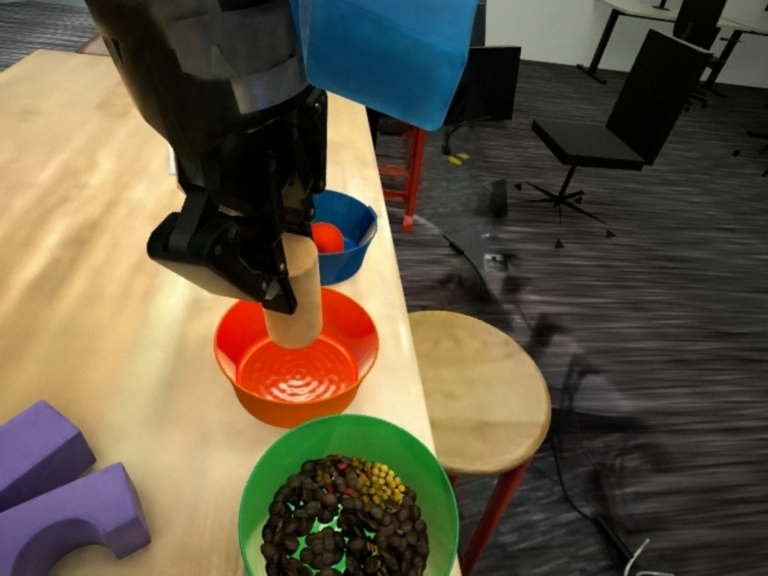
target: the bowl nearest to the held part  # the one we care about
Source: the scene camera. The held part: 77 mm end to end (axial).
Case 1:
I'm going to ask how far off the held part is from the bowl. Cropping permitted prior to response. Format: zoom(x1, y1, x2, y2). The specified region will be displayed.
zoom(90, 190, 420, 520)
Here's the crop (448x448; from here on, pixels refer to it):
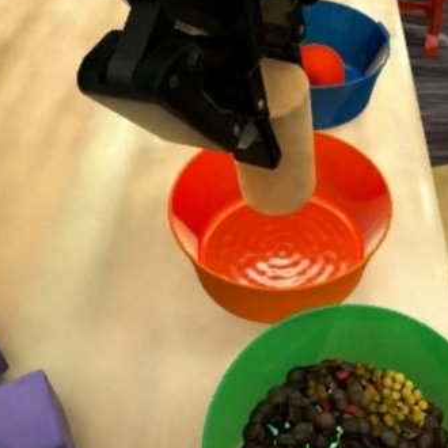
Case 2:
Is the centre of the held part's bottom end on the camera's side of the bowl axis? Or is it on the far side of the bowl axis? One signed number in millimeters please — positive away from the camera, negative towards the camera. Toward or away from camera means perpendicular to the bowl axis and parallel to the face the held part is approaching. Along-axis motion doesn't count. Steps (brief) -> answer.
Leading end at (278, 184), bowl at (284, 198)
Gap along the axis ≈ 18.7 mm
Pushed straight in, it lands at (278, 208)
Its miss has a component of 11.0 px towards the camera
Scale that way ≈ 1.37 px/mm
Offset = 11.0 / 1.37 = 8.0 mm
Answer: -8.0
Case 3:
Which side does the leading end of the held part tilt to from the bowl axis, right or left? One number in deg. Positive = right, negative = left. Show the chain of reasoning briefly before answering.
Leading end at (278, 184)
10 mm back along its center line: (276, 174)
If it were straight, that would be at (278, 171)
The difference has a component of 2.0 px left
At about 2.0 px/mm, that's 2.0 / 2.0 = 1.0 mm
Its top leans asin(1.0 / 10) = 6° that way, so its leading end points right
Answer: 6
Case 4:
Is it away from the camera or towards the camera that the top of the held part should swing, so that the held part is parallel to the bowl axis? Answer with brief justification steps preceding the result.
If it were straight, the held part would be seen about 44° from end-on
It's seen about 33° from end-on
Its top leans 44 - 33 = 11° towards the camera, so its leading end points away from the camera
Answer: away
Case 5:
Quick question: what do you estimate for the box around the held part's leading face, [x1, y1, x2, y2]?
[241, 155, 315, 217]
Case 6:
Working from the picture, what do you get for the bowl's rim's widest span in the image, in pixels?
217 px
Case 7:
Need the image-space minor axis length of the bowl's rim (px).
159 px
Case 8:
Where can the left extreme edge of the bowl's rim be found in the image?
(172, 197)
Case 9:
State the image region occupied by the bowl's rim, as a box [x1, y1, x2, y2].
[172, 128, 388, 287]
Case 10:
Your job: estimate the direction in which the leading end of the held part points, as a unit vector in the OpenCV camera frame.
[-0.06, 0.60, 0.79]
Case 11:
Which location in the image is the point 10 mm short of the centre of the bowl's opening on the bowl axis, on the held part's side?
(284, 185)
